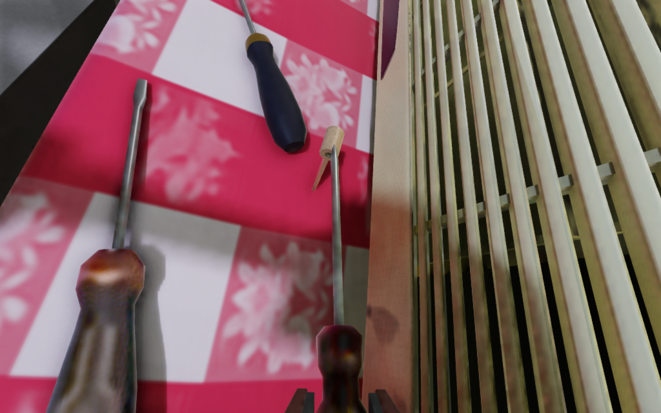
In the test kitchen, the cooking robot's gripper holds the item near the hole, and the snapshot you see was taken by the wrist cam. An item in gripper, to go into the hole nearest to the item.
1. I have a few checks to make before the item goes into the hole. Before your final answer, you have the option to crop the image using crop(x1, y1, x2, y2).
crop(270, 100, 370, 200)
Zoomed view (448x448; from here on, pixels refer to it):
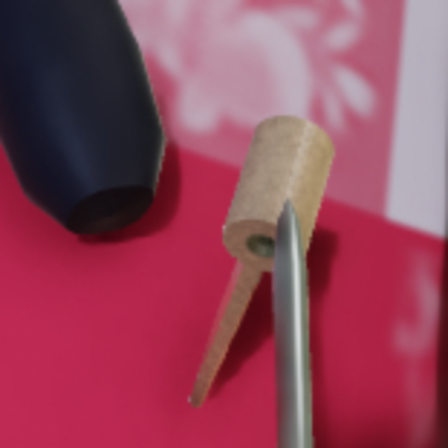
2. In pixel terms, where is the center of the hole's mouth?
(263, 246)
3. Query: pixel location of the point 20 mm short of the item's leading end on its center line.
(291, 321)
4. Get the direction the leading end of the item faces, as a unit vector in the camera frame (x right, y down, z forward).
[-0.02, -0.90, 0.43]
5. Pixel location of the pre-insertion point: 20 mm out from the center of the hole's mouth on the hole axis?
(229, 359)
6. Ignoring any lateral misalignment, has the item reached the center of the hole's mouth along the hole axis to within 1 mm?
yes
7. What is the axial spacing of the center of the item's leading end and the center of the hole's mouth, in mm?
0.2
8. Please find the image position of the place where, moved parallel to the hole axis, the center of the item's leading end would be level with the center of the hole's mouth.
(288, 198)
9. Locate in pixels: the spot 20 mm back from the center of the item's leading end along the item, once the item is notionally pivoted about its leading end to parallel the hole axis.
(253, 318)
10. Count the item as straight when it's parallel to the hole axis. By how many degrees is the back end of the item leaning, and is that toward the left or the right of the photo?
14°, toward the right.
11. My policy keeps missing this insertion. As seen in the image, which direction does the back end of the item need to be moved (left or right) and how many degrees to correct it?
Left, 14 degrees
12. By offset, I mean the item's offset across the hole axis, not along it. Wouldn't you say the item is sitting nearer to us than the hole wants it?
Yes
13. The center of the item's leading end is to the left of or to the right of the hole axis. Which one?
right
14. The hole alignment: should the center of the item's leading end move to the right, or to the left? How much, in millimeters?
1.5 mm left
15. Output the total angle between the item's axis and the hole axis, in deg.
15
